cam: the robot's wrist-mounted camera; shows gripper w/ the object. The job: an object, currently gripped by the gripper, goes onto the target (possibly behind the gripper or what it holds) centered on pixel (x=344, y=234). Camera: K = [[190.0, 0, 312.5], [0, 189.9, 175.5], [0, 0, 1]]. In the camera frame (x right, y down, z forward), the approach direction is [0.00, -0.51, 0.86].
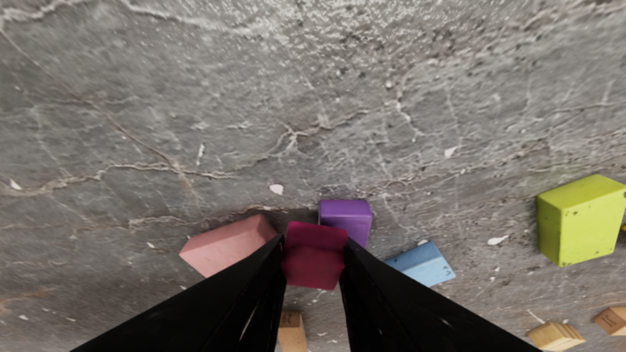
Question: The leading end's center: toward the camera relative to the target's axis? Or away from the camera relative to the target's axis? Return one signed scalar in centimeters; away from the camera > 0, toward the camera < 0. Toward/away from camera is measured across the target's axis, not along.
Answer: -0.5
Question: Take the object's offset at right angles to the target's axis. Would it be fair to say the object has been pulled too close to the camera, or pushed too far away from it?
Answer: pulled
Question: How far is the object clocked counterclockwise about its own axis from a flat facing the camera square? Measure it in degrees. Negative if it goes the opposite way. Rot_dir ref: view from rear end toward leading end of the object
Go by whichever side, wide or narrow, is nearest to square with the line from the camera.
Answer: -11
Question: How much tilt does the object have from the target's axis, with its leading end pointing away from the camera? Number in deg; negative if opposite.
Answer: 2
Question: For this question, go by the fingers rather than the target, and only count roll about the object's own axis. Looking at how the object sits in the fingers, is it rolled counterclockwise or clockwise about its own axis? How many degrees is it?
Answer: 12° clockwise
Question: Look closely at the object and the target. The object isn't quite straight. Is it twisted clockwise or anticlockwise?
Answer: clockwise
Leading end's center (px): [312, 244]
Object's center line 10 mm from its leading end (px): [312, 260]
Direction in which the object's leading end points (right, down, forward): [0.00, -0.48, 0.88]
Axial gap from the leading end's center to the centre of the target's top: 1.0 cm
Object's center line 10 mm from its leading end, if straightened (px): [312, 260]
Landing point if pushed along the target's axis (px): [312, 230]
